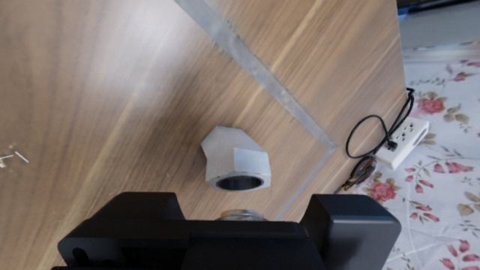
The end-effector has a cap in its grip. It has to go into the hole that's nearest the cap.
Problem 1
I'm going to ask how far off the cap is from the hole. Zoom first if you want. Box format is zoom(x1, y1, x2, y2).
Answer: zoom(200, 160, 300, 260)
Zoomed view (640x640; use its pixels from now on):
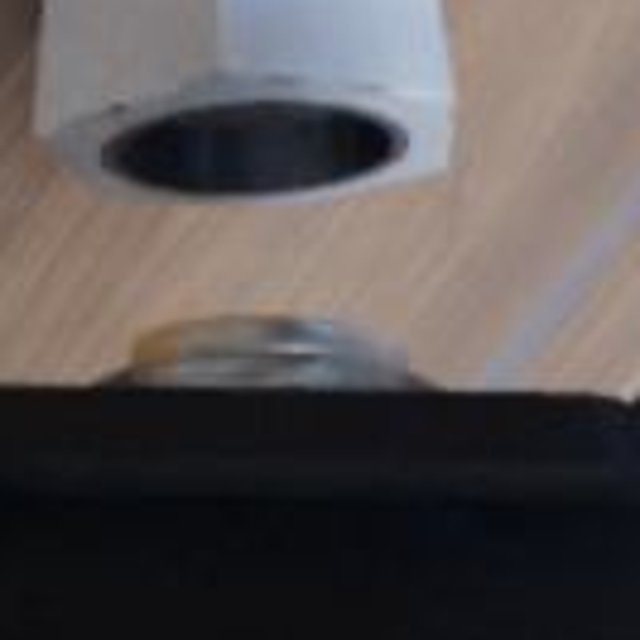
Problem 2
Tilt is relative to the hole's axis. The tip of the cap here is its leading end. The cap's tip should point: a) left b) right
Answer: a
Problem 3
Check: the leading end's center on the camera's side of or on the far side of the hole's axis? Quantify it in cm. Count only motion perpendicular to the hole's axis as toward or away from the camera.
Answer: Can't tell exactly from this view: somewhere between 0.00 cm and 1.10 cm to the far side. I'd look again from closer, or from another side.
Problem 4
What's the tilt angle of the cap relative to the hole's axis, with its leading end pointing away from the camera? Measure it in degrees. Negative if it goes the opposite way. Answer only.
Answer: 5
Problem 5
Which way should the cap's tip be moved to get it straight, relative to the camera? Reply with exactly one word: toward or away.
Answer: toward
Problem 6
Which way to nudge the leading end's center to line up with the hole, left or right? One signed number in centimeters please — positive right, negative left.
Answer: -0.07
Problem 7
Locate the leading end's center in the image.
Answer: [270, 349]
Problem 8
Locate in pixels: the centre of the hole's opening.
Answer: [256, 155]
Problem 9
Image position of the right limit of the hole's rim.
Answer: [394, 147]
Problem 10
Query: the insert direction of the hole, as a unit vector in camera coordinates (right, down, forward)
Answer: [-0.05, -0.81, 0.58]
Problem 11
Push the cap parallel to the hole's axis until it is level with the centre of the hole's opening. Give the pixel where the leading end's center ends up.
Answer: [260, 158]
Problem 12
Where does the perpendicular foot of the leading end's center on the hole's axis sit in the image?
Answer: [265, 347]
